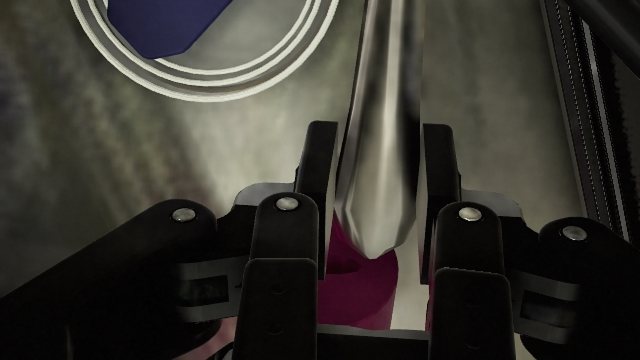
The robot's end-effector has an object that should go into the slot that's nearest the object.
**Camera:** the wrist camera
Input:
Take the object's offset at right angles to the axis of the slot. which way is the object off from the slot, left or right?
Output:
right
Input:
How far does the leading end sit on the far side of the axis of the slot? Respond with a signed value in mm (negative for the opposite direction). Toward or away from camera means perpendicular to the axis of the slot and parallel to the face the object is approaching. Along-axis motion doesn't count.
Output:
-6.3
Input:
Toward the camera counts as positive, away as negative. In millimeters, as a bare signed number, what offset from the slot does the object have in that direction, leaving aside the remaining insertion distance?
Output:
6.3
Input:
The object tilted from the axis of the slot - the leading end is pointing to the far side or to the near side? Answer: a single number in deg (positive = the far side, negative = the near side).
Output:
-6.0
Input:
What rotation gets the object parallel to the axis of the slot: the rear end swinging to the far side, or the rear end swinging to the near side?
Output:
near side
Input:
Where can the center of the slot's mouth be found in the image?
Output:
[320, 263]
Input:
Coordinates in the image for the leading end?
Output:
[370, 251]
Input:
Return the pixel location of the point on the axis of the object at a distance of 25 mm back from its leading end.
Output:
[378, 178]
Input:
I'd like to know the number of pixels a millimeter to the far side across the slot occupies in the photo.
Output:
2.7
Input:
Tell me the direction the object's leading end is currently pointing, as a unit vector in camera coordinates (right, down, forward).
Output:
[-0.03, 0.77, 0.63]
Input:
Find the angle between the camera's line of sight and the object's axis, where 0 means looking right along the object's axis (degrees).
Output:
45.7°
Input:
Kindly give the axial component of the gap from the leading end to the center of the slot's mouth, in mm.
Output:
14.8 mm
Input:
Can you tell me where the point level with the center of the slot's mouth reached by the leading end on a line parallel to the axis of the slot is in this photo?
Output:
[366, 284]
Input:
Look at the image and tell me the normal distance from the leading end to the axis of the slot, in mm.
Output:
15.1 mm
